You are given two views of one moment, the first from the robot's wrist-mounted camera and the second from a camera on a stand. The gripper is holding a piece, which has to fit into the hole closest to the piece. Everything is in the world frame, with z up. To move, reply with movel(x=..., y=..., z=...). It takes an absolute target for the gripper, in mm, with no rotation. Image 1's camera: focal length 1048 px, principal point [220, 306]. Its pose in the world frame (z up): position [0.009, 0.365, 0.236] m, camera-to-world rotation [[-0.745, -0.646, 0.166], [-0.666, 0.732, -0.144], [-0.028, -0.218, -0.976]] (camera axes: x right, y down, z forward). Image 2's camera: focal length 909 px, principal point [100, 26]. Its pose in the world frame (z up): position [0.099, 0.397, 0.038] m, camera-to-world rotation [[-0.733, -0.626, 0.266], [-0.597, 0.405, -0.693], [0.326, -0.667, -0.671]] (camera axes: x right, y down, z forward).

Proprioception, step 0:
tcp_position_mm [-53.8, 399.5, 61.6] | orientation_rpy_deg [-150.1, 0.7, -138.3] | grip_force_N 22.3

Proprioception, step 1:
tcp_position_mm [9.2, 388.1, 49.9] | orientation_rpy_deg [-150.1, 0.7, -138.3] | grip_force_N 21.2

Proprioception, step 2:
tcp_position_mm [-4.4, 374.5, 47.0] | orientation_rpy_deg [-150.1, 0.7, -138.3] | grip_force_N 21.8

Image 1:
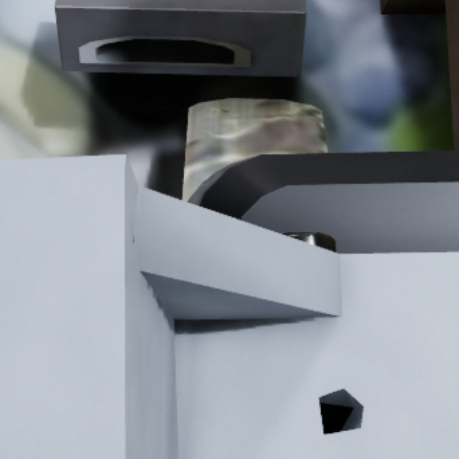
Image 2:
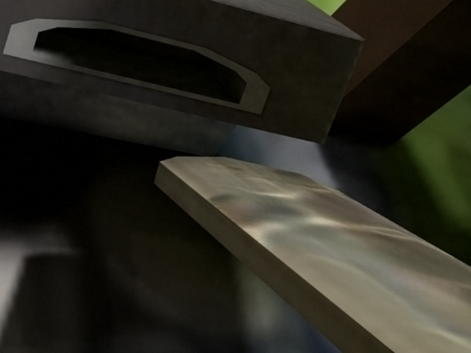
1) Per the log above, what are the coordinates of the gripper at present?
[-4.4, 374.5, 47.0]
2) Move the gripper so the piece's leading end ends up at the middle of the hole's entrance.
movel(x=28.6, y=383.5, z=62.3)
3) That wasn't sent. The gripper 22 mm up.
movel(x=-4.4, y=374.5, z=69.0)
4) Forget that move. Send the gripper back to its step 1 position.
movel(x=9.2, y=388.1, z=49.9)
